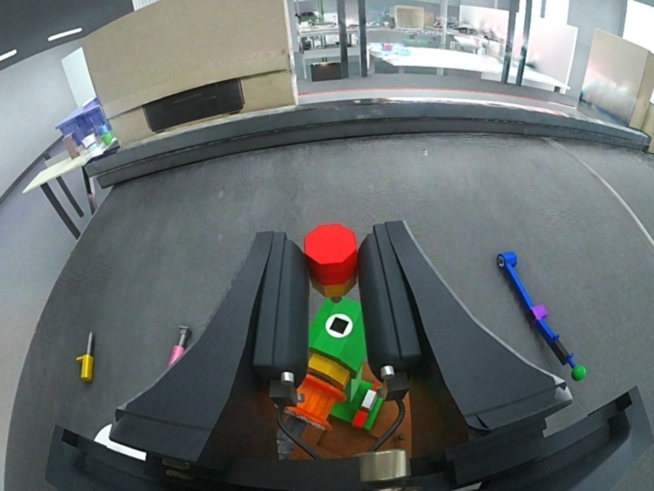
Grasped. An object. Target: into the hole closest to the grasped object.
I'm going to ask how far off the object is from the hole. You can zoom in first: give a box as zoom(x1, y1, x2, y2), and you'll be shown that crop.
zoom(260, 250, 370, 360)
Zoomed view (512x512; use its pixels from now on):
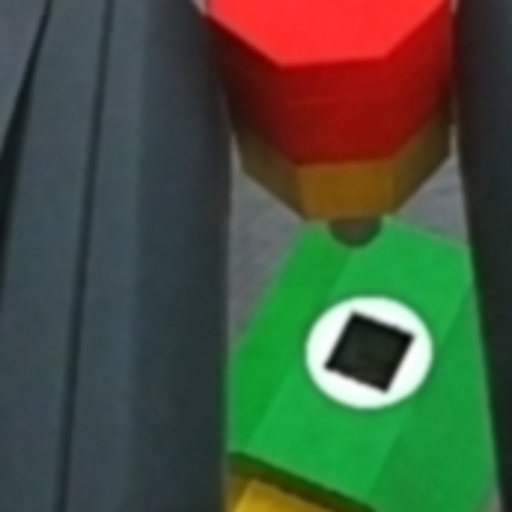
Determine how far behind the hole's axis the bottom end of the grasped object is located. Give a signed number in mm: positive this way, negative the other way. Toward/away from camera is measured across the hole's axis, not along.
-0.8
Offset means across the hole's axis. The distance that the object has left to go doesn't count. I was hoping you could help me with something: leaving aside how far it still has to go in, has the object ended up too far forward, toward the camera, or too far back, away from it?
forward
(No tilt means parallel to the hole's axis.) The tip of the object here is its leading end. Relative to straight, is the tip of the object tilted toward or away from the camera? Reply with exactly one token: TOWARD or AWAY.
AWAY
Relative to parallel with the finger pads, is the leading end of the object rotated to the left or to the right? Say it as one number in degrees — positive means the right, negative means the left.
0
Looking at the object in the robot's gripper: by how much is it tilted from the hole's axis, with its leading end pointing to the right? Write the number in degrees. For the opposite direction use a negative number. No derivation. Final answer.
1
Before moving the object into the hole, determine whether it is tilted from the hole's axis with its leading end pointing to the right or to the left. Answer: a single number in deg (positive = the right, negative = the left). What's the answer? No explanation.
1
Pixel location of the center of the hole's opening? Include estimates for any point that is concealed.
[369, 351]
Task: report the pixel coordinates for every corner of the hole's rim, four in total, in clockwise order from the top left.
[354, 314], [411, 336], [384, 388], [326, 365]
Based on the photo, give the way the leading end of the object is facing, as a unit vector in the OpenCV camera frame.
[0.08, 0.63, 0.77]
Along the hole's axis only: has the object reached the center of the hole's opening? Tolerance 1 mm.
No
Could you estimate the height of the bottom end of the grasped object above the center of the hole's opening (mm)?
24.9
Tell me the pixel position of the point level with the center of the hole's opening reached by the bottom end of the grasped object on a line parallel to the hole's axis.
[366, 357]
